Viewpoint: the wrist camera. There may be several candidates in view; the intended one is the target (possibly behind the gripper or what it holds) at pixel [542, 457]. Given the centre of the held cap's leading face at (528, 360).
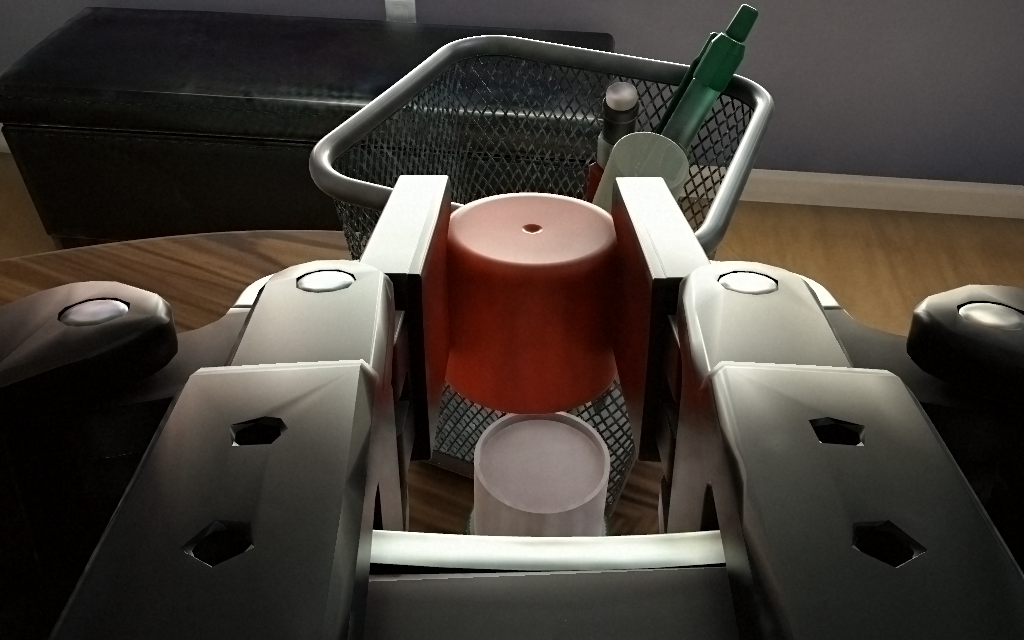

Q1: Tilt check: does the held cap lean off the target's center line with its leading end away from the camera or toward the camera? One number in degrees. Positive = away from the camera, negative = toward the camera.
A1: -8
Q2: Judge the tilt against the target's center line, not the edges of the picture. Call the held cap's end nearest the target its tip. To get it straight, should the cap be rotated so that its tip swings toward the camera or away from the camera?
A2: Away from the camera
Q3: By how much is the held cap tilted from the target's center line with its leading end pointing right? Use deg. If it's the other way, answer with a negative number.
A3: 1
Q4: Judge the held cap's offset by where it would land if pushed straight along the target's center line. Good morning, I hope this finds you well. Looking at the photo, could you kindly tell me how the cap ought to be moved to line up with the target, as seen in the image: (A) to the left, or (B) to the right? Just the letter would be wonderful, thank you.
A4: B
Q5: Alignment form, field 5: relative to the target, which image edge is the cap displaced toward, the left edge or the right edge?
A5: Left edge
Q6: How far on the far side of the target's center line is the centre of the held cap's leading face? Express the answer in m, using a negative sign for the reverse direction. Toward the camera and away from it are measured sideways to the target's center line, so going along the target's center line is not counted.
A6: -0.0038
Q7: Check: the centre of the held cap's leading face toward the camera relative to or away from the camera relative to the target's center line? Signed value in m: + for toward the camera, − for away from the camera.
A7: 0.0038
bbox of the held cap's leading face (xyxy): [439, 313, 617, 416]
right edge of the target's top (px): (611, 461)
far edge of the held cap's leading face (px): (532, 313)
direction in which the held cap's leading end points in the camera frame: [-0.01, 0.85, 0.53]
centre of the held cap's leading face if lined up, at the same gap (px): (549, 344)
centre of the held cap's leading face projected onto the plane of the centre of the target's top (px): (523, 473)
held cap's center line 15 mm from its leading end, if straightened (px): (532, 279)
